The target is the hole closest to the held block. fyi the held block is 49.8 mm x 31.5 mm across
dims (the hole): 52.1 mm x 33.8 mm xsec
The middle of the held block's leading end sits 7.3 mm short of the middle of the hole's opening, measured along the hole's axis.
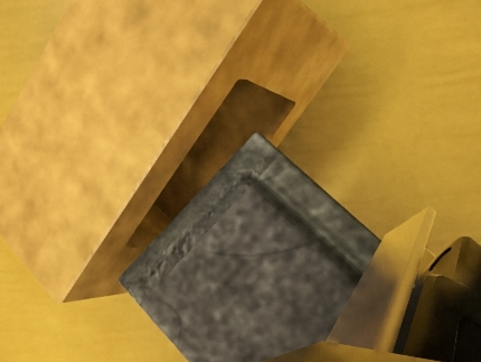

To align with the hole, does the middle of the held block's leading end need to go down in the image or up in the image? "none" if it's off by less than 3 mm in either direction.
Up

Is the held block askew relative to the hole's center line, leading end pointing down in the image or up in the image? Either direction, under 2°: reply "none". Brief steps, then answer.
Leading end at [205, 218]
30 mm back along its center line: [284, 298]
If it were straight, that would be at [285, 297]
The difference has a component of 0.9 px down in the image
At about 4.07 px/mm, that's 0.9 / 4.07 = 0.2 mm
Its rear end leans asin(0.2 / 30) = 0° that way
Final answer: none

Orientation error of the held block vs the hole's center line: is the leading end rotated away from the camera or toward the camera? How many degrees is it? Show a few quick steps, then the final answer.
Leading end at [205, 218]
30 mm back along its center line: [284, 298]
If it were straight, that would be at [285, 297]
The difference has a component of 0.2 px away from the camera
At about 0.96 px/mm, that's 0.2 / 0.96 = 0.2 mm
Its rear end leans asin(0.2 / 30) = 0° that way
Final answer: 0°

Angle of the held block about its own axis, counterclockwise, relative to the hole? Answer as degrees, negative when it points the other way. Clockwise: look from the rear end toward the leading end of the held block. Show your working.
Across its leading end, its midline runs from [140, 287] to [270, 149]
Matched to the hole, that would run from [154, 287] to [260, 142]
So it's rolled about 17° clockwise
Final answer: -17
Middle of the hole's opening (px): [213, 172]
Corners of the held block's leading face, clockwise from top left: [255, 127], [283, 167], [164, 293], [112, 279]
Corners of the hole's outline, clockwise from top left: [239, 76], [296, 102], [194, 244], [122, 248]
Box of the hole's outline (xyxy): [122, 76, 296, 248]
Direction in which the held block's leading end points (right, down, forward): [-0.67, -0.66, 0.34]
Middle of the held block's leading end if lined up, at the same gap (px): [232, 189]
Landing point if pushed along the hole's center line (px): [187, 201]
